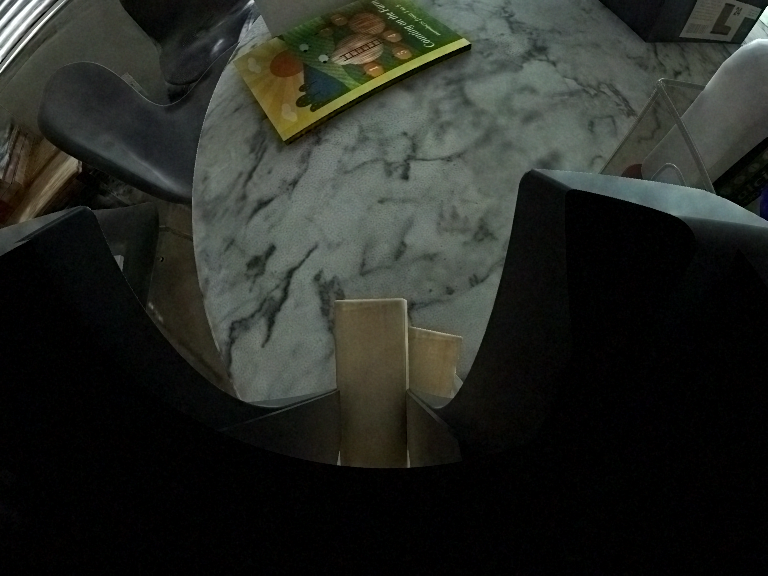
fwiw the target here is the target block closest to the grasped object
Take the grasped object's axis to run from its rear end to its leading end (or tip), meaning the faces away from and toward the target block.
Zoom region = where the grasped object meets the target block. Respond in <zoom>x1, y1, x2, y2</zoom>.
<zoom>180, 170, 580, 570</zoom>
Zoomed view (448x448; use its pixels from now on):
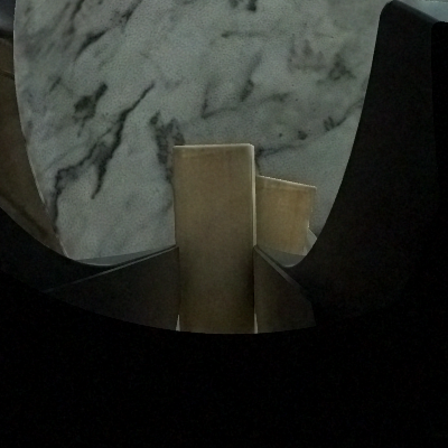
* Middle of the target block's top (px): (264, 275)
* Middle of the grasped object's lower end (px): (221, 256)
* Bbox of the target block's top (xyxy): [211, 173, 318, 372]
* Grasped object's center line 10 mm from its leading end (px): (216, 263)
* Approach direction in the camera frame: [0.14, 0.24, 0.96]
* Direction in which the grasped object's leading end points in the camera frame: [0.13, 0.07, 0.99]
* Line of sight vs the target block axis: 7°
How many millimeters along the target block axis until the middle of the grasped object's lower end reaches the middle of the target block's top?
Can't tell exactly from nearly end-on: probably 12 to 28 mm. A side view would settle it.
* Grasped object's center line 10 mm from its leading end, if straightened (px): (215, 258)
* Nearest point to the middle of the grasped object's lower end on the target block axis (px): (261, 281)
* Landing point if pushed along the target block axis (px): (228, 253)
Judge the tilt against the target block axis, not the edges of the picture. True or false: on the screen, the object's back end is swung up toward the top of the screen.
False
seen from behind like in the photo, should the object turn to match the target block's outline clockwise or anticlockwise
clockwise
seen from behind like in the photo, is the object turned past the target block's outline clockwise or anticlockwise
anticlockwise
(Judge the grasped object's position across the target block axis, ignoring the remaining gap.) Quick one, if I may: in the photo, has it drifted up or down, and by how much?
Up, 8.7 mm
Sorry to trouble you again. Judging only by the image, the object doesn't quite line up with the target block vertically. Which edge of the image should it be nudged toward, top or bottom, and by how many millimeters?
Bottom, 8.7 mm
